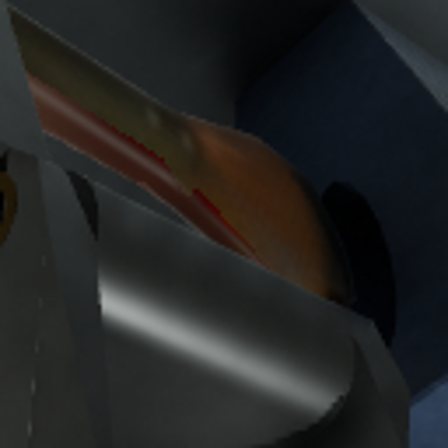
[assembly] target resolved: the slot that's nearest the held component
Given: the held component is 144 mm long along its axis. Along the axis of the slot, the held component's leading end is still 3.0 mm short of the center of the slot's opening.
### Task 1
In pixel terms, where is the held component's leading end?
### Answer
(336, 256)
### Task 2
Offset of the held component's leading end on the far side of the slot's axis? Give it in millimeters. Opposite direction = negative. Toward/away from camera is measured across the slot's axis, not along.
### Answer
0.0
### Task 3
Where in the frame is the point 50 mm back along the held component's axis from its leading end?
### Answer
(74, 98)
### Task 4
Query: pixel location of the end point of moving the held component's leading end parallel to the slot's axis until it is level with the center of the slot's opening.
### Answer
(351, 266)
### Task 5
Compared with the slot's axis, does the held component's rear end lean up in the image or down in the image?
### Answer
Down
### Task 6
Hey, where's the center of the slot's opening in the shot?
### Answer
(353, 264)
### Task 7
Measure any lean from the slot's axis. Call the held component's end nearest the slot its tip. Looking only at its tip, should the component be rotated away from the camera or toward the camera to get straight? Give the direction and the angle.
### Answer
Toward the camera, 5°
